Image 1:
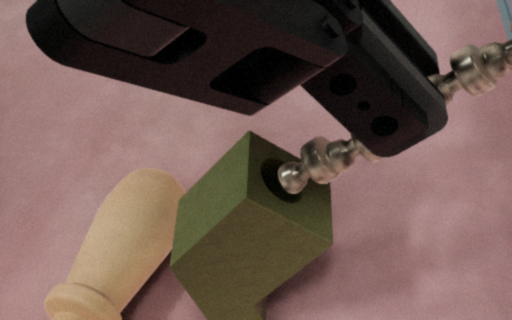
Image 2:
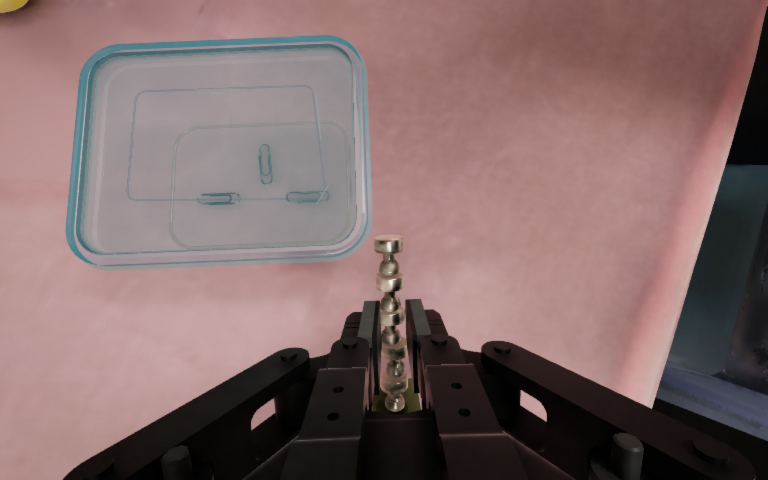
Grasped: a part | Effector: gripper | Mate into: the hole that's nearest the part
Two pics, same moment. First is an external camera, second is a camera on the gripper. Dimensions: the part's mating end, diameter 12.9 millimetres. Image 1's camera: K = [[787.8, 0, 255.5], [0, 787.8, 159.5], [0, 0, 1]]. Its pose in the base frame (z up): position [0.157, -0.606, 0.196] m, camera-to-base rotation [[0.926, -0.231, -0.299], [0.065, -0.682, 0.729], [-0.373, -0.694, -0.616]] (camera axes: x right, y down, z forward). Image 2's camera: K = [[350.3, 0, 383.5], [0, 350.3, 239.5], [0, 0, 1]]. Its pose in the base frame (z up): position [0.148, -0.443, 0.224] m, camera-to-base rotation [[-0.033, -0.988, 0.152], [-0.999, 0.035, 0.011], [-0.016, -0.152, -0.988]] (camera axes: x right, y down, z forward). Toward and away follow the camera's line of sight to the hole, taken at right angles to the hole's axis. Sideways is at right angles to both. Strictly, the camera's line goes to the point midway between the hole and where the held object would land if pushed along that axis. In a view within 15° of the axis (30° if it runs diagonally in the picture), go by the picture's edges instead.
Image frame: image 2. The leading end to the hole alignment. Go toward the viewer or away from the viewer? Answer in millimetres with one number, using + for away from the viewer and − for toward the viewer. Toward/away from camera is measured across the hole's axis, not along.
-0.1
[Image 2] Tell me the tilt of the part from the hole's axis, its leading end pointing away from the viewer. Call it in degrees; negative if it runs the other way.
-11.7
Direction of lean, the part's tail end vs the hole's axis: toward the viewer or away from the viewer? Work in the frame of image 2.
away
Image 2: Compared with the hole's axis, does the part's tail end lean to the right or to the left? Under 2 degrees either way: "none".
none
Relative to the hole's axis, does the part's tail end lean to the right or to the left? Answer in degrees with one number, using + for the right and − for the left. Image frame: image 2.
-0.3
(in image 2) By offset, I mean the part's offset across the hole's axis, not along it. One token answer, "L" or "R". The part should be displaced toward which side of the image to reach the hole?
L
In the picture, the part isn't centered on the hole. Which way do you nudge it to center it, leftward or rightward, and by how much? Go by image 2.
Leftward, 1.8 mm
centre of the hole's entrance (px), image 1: (282, 180)
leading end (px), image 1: (285, 181)
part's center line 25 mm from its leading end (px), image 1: (354, 141)
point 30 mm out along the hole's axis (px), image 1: (349, 119)
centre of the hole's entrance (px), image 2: (391, 409)
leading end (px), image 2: (395, 406)
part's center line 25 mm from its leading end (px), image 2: (393, 358)
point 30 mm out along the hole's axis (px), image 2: (389, 359)
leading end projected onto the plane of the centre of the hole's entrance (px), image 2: (395, 409)
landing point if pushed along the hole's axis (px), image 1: (282, 184)
